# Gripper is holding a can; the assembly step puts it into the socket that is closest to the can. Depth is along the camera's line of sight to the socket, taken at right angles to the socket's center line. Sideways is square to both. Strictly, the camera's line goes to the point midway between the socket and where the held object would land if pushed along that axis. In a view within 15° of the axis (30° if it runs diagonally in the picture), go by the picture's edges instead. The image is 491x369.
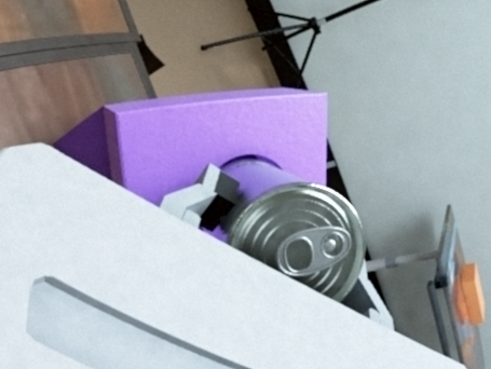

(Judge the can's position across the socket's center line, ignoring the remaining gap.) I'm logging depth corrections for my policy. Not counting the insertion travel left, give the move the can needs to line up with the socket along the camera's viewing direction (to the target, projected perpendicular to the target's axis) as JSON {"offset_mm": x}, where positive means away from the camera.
{"offset_mm": 2.6}
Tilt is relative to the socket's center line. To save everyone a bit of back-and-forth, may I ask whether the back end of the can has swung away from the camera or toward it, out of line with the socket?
Toward
